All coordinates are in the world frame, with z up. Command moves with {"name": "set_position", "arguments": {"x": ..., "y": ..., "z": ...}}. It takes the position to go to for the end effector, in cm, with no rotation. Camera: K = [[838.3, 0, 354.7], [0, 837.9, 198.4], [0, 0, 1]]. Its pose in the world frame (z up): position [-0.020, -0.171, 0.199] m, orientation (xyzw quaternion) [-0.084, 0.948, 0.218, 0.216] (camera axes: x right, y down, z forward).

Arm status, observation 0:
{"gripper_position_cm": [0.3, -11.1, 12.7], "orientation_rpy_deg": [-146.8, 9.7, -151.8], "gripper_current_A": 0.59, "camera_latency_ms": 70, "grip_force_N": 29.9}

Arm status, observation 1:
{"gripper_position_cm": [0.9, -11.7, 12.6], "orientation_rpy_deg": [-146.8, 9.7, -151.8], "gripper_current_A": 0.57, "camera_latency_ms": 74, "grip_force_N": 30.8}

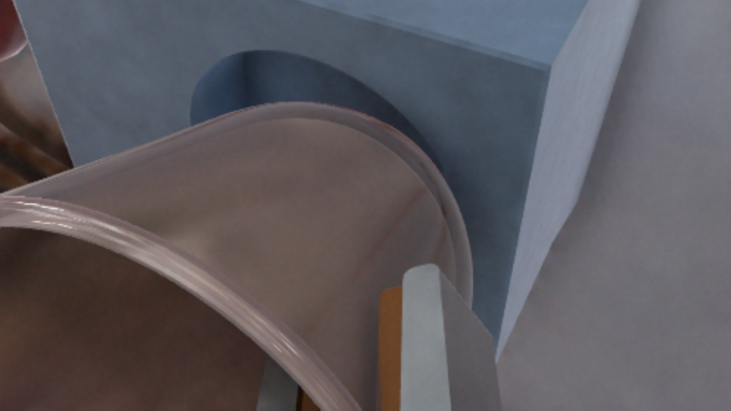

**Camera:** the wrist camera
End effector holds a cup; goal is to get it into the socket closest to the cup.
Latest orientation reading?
[-146.8, 9.7, -151.8]

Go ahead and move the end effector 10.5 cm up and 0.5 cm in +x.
{"name": "set_position", "arguments": {"x": 1.4, "y": -11.7, "z": 23.1}}

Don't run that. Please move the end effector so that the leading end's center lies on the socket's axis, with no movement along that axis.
{"name": "set_position", "arguments": {"x": 2.0, "y": -11.5, "z": 12.5}}

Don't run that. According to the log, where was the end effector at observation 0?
[0.3, -11.1, 12.7]
